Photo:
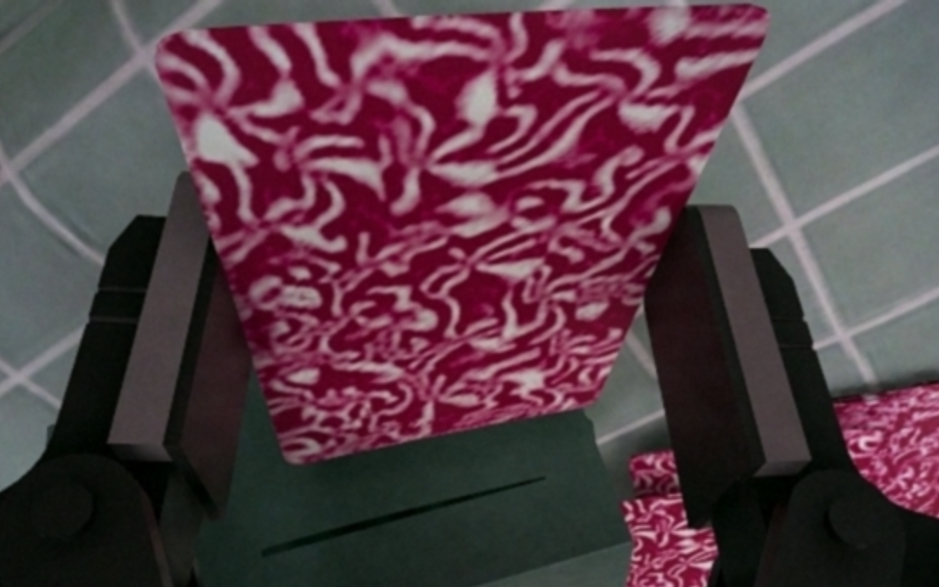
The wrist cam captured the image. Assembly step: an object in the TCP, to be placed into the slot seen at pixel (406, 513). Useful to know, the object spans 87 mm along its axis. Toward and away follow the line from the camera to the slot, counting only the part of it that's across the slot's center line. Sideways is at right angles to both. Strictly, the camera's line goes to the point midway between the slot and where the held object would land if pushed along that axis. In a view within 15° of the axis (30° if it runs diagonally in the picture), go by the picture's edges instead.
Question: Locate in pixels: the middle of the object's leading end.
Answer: (448, 433)
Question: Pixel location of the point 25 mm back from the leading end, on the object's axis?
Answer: (455, 364)
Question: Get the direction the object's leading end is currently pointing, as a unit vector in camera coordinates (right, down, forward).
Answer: [-0.12, 0.51, 0.85]
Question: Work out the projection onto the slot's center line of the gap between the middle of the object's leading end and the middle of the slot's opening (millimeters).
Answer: 21.4
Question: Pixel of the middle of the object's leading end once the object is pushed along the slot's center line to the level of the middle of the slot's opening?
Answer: (461, 484)
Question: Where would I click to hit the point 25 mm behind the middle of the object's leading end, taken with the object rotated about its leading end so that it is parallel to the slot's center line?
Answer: (428, 355)
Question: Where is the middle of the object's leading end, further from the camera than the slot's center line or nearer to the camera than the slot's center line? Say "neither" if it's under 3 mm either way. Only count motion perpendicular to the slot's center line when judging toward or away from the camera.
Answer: neither
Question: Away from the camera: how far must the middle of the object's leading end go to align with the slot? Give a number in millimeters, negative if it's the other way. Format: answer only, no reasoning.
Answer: -1.8
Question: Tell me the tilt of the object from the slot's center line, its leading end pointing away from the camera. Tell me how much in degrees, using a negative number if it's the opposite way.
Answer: 7
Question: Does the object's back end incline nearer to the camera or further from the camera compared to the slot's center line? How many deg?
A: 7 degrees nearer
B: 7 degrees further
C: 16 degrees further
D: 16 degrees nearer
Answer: A
